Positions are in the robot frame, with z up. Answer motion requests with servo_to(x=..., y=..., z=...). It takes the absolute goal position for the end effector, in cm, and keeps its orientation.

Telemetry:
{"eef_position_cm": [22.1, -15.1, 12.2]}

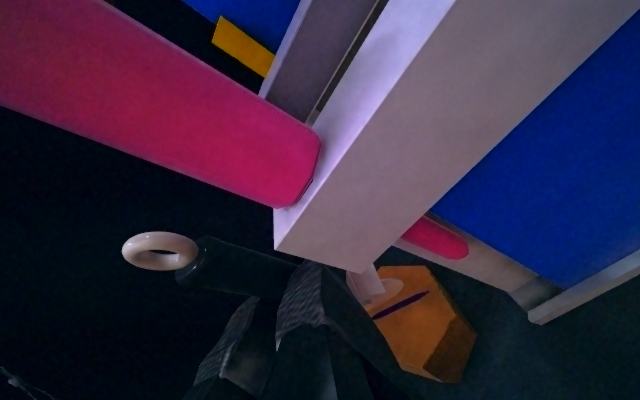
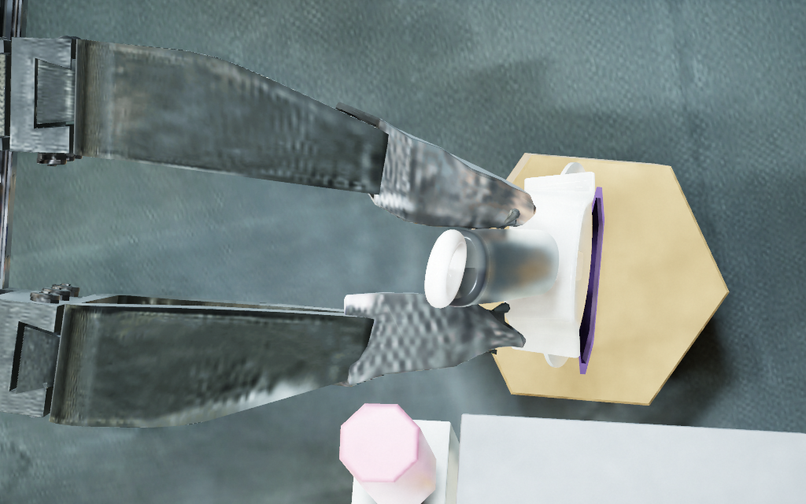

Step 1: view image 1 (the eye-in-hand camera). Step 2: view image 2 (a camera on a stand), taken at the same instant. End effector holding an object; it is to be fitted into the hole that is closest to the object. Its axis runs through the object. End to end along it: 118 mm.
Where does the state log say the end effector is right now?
[22.1, -15.1, 12.2]
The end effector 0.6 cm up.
servo_to(x=22.1, y=-15.1, z=12.8)
